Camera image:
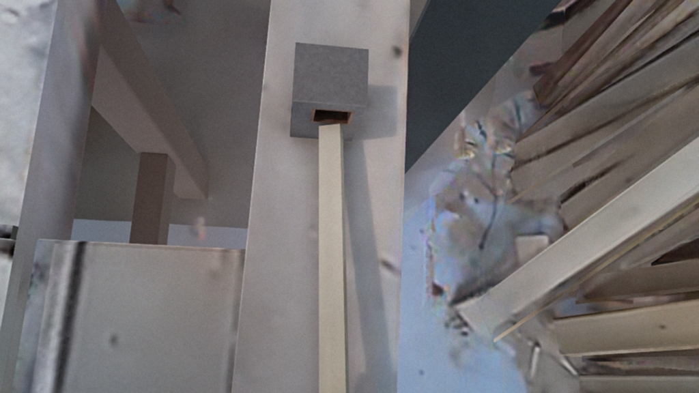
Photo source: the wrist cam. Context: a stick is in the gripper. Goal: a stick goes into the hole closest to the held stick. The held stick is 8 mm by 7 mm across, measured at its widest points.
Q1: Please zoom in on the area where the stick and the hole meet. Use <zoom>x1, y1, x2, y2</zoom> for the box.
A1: <zoom>270, 100, 390, 220</zoom>
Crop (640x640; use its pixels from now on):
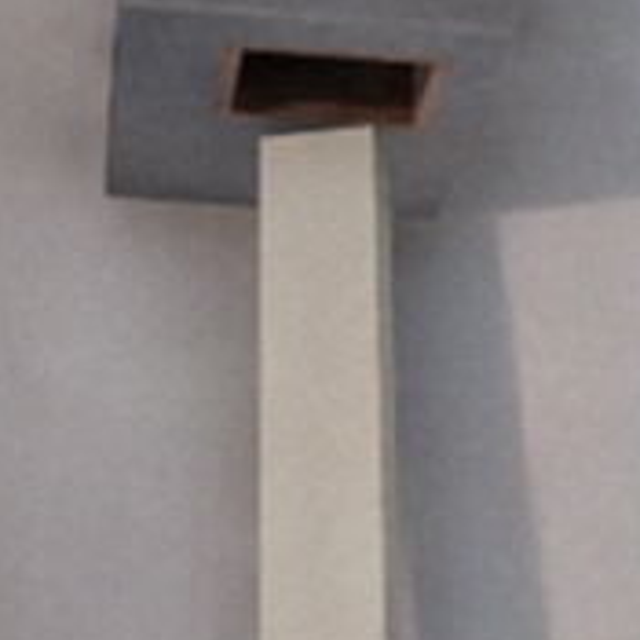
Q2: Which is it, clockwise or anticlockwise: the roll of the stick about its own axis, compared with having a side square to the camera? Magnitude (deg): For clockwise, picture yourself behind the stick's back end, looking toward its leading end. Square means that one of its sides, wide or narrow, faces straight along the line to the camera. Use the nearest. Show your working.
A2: Across its leading end, its midline runs from (270, 164) to (381, 153)
Square to the camera, that would run from (268, 159) to (381, 158)
So it's rolled about 10° anticlockwise
Answer: 10° anticlockwise
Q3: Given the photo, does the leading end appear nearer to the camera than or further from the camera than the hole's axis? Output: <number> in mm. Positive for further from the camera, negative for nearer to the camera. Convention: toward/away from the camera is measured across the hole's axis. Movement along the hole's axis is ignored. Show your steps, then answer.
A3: Leading end at (325, 159), hole at (330, 88)
Gap along the axis ≈ 3.3 mm
Pushed straight in, it lands at (327, 114)
Its miss has a component of 26.1 px further from the camera
Scale that way ≈ 5.08 px/mm
Offset = 26.1 / 5.08 = 5.1 mm
Answer: +5.1
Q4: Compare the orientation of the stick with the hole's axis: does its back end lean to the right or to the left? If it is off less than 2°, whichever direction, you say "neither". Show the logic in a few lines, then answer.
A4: Leading end at (325, 159)
30 mm back along its center line: (330, 540)
If it were straight, that would be at (307, 573)
The difference has a component of 21.2 px to the right
At about 14.84 px/mm, that's 21.2 / 14.84 = 1.4 mm
Its back end leans asin(1.4 / 30) = 3° that way, so its leading end points to the left
Answer: right
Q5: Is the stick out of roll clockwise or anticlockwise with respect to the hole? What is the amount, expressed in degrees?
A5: 16° anticlockwise
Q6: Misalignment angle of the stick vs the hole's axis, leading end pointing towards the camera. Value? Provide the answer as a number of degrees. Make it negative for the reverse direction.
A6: -14
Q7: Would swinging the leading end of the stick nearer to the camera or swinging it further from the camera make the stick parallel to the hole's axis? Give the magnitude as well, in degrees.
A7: 14° nearer
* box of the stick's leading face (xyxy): [260, 125, 388, 191]
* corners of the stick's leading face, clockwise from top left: (260, 137), (373, 125), (388, 180), (279, 191)
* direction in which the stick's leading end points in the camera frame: [-0.03, -0.90, 0.44]
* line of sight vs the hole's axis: 69°
